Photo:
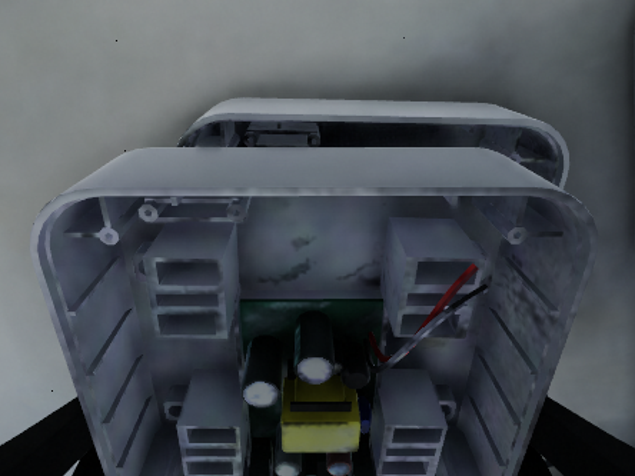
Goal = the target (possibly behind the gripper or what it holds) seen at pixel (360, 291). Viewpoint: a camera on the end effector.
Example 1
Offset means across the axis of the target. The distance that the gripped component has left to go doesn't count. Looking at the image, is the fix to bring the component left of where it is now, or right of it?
The fix is to bring it right.
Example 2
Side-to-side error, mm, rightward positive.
-14.4 mm
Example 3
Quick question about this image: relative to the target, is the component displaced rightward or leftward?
It's displaced leftward.
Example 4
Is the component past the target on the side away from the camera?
Yes
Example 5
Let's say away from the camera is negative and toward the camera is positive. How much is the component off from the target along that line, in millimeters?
-2.2 mm
